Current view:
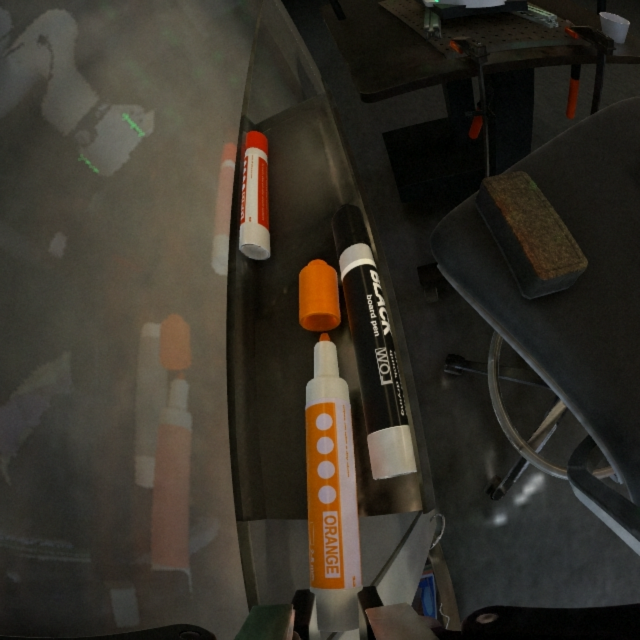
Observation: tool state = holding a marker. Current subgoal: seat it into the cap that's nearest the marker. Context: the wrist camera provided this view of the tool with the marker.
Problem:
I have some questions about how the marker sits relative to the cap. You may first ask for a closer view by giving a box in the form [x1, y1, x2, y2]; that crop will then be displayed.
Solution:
[260, 280, 390, 410]
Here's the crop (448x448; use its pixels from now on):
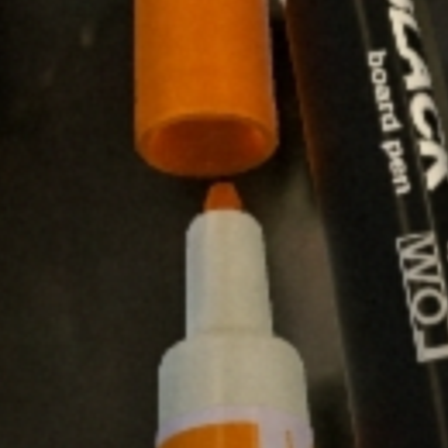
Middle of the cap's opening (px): (206, 146)
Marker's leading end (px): (222, 186)
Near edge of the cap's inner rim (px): (205, 119)
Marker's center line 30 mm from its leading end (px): (229, 400)
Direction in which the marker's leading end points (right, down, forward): [-0.02, -0.78, 0.62]
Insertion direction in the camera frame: [-0.02, -0.88, 0.47]
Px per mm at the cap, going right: 8.0
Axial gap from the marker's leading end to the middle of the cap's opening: 3.2 mm
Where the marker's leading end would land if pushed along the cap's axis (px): (221, 163)

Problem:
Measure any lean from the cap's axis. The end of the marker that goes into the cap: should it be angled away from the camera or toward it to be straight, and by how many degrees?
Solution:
Toward the camera, 10.3°

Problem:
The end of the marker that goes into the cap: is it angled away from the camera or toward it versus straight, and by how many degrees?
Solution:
Away from the camera, 10.3°

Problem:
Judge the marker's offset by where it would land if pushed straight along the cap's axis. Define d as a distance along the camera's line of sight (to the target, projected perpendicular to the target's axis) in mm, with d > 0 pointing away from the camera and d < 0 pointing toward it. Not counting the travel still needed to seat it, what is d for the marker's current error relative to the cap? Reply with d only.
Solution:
4.9

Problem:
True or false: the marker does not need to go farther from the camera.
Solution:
True
